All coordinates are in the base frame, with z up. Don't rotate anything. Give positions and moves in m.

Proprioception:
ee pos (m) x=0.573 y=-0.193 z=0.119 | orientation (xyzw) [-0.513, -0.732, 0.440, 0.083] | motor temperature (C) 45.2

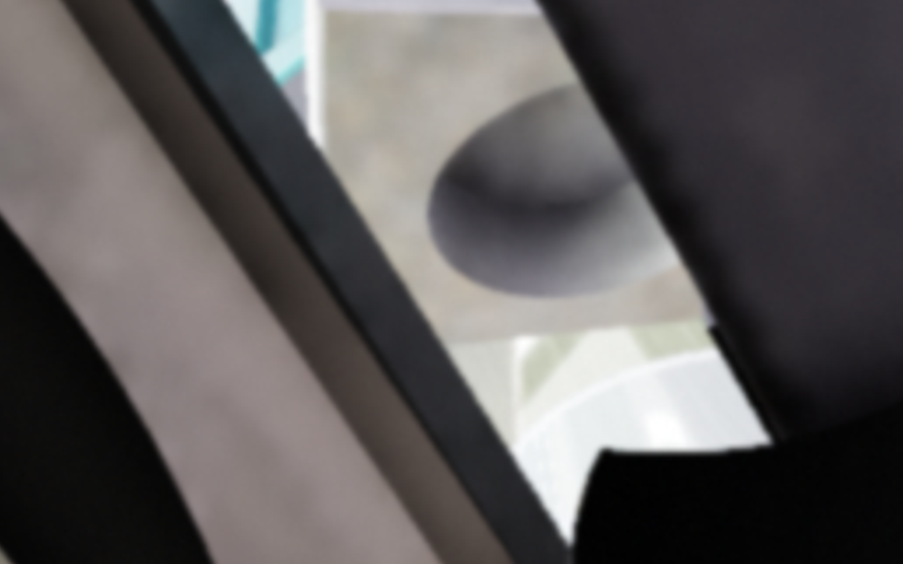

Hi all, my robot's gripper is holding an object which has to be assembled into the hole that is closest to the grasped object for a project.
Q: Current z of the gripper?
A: 0.119 m
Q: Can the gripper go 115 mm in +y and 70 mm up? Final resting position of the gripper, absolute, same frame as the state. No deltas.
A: x=0.573 y=-0.078 z=0.189
